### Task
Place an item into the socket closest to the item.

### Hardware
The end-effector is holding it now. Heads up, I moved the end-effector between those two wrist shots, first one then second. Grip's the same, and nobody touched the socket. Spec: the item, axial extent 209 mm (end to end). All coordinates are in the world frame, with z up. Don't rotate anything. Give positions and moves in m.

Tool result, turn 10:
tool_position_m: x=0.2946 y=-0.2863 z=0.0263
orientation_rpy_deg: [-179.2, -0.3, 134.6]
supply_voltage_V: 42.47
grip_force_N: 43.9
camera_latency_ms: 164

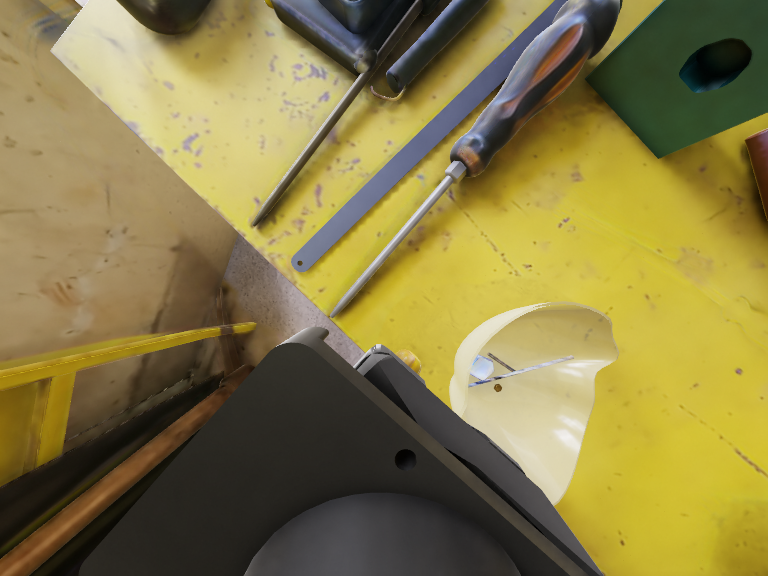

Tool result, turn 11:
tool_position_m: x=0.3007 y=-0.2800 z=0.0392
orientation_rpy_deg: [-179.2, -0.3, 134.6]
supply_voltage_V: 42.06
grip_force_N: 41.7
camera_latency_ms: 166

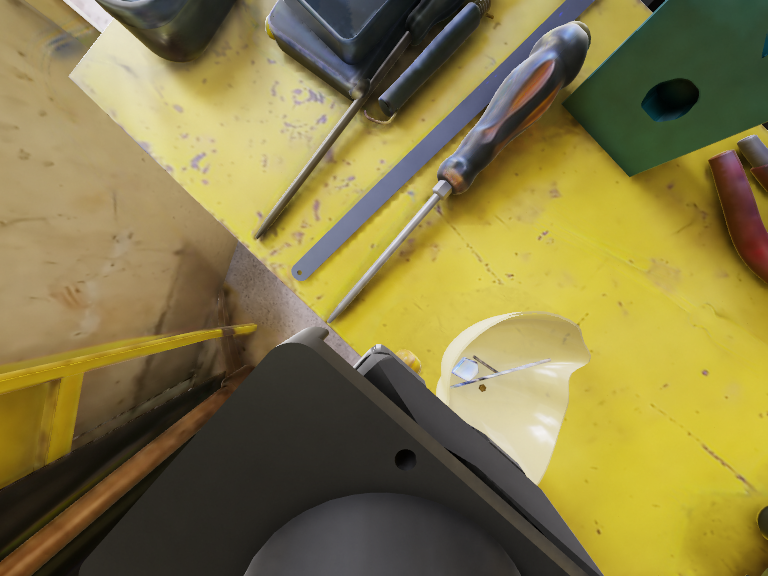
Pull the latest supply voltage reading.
42.06 V
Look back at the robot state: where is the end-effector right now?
x=0.3007 y=-0.2800 z=0.0392
